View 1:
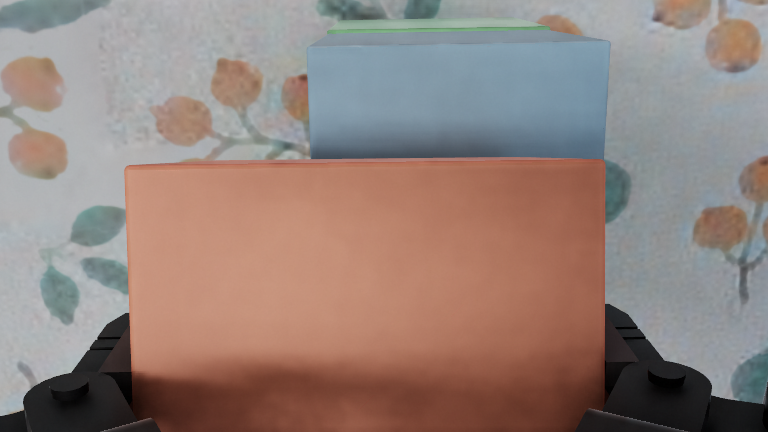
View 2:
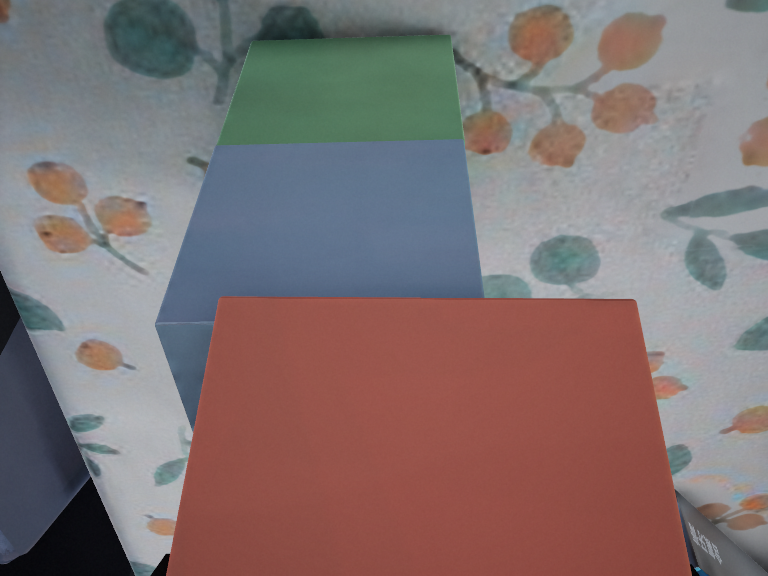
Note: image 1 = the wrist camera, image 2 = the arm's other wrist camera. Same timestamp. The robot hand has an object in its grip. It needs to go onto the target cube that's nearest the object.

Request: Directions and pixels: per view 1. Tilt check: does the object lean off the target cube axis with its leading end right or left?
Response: Left
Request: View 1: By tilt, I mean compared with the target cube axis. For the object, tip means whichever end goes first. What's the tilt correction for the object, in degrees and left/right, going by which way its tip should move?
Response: 3° right
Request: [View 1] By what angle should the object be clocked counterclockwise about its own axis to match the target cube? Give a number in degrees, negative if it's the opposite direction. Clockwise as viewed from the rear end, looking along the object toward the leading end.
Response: 0
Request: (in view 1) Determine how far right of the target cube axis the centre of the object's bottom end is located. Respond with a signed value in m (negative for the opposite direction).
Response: -0.024
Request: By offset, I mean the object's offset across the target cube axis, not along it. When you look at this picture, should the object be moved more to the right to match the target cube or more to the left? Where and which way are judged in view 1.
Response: right
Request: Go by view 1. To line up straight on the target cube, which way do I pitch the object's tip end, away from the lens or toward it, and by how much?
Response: Toward the lens, 11°
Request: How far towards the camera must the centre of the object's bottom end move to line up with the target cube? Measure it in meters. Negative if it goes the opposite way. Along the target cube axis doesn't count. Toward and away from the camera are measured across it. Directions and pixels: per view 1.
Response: 0.022
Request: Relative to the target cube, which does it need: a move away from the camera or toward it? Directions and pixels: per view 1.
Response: toward
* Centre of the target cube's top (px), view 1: [456, 193]
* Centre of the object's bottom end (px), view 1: [369, 308]
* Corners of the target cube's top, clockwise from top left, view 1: [303, 43], [613, 38], [596, 329], [315, 333]
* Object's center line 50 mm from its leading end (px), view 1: [371, 362]
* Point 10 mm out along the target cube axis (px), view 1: [460, 204]
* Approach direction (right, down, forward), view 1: [0.00, -0.27, 0.96]
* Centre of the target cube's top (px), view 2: [333, 424]
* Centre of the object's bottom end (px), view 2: [423, 393]
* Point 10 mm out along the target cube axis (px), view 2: [330, 460]
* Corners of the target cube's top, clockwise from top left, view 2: [151, 323], [489, 317], [474, 502], [216, 505]
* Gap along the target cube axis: 0.011 m
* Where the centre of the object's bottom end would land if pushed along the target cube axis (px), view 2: [422, 354]
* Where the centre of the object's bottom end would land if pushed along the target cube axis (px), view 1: [369, 291]
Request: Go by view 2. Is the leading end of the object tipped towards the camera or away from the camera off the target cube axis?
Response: Towards
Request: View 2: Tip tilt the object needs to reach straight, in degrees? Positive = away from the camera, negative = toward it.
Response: +12°
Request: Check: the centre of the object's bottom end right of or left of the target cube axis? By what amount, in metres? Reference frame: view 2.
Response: Right, 0.020 m
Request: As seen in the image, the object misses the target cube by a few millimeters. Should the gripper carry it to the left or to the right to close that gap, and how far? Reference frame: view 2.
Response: To the left, 20 mm
